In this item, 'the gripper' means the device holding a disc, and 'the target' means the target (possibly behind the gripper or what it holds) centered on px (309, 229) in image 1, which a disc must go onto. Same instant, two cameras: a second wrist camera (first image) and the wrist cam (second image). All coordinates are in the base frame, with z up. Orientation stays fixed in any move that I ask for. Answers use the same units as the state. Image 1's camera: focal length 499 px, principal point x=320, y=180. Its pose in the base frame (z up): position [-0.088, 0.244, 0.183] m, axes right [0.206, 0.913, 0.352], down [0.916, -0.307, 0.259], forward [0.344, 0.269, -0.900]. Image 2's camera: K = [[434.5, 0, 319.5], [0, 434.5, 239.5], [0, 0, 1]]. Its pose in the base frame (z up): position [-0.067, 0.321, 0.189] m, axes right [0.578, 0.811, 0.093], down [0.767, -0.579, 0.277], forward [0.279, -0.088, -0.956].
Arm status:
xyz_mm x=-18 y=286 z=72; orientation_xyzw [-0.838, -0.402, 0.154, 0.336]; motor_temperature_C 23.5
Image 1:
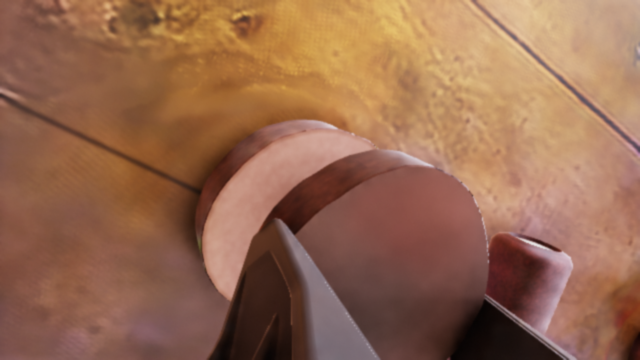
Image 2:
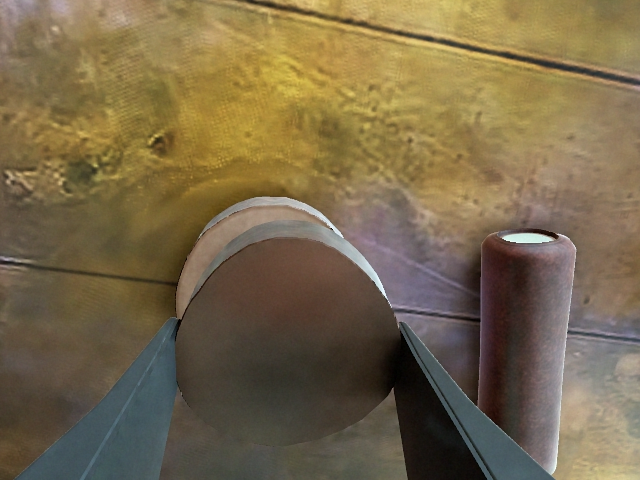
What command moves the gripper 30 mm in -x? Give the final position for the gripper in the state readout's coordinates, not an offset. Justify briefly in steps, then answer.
Now at x=-18 y=286 z=72
Move by x=-30 y=0 z=0
x: -18 - 30 = -48
y: 286 + 0 = 286
z: 72 + 0 = 72
So: x=-48 y=286 z=72
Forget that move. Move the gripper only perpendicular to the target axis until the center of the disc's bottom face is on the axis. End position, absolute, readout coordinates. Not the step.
x=-21 y=280 z=72
